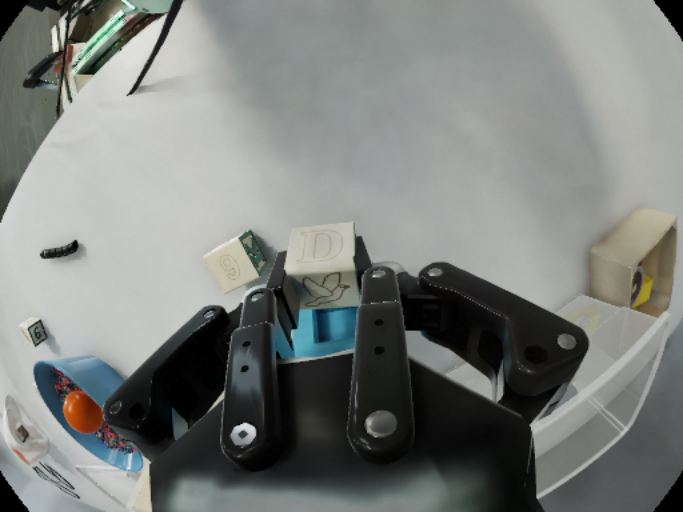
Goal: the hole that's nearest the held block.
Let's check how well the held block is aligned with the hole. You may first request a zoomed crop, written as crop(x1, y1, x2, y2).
crop(260, 210, 420, 370)
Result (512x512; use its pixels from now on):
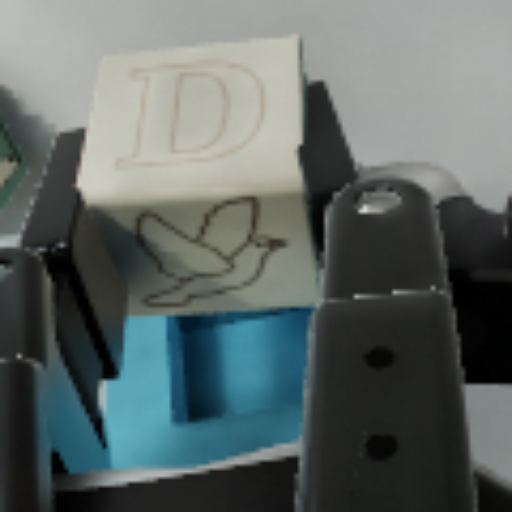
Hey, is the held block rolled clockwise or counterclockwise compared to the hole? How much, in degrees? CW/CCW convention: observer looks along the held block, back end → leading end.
clockwise, 8 degrees
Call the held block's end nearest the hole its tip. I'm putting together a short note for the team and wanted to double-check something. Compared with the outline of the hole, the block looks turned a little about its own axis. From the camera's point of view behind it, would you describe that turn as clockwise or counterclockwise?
Clockwise
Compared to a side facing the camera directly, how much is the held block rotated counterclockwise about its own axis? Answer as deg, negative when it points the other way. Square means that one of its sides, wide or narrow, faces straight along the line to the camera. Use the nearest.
-14
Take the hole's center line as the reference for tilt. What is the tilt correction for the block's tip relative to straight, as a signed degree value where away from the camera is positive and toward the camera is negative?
-6°
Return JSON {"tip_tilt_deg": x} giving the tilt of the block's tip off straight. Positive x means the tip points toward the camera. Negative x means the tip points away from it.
{"tip_tilt_deg": -6}
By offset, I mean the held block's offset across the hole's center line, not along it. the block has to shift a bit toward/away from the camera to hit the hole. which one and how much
toward, 3 mm
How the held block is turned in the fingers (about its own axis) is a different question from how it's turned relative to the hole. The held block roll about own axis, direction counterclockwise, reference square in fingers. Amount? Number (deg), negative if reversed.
-8
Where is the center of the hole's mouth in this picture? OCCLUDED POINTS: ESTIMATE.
(254, 337)
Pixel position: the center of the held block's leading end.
(228, 239)
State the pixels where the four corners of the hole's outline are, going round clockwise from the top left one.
(164, 290), (328, 257), (359, 390), (172, 426)
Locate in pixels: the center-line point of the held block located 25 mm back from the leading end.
(199, 133)
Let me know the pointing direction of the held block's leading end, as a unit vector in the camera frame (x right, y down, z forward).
[0.14, 0.68, 0.72]
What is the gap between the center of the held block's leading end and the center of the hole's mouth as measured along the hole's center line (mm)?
22 mm
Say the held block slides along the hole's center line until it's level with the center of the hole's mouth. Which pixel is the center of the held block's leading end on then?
(252, 323)
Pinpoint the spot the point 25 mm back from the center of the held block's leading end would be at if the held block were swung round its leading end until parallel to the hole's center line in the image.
(195, 121)
